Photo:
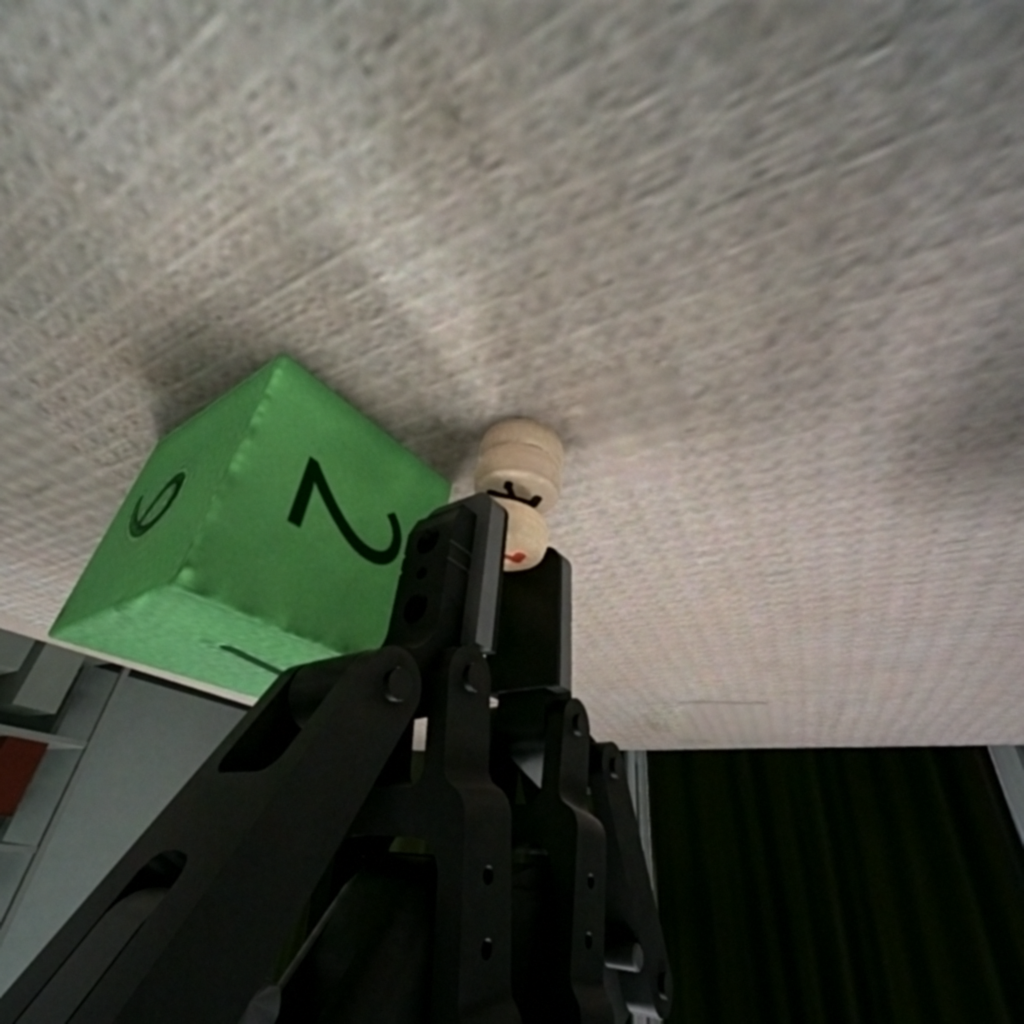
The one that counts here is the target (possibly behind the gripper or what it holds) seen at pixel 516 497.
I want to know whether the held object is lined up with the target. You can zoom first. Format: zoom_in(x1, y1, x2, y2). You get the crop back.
zoom_in(370, 400, 590, 620)
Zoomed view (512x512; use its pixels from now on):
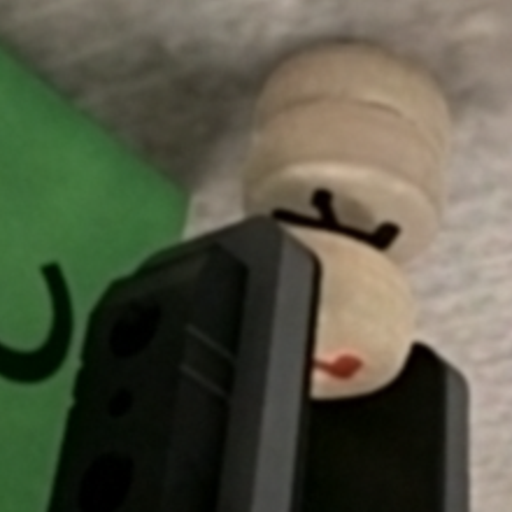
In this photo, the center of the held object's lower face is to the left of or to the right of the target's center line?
left
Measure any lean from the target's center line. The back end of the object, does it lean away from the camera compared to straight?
Yes
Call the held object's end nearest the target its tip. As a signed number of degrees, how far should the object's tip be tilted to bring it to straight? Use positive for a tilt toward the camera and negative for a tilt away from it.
-3°
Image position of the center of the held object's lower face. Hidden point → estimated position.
(310, 278)
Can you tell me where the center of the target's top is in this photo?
(339, 227)
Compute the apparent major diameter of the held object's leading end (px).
205 px
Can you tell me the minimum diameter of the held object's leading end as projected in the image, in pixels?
101 px
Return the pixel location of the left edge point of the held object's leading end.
(209, 263)
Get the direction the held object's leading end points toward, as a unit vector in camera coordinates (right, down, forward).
[0.13, -0.85, 0.50]
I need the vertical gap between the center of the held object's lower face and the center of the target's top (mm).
7.5 mm
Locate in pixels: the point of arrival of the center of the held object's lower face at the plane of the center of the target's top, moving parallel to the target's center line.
(316, 224)
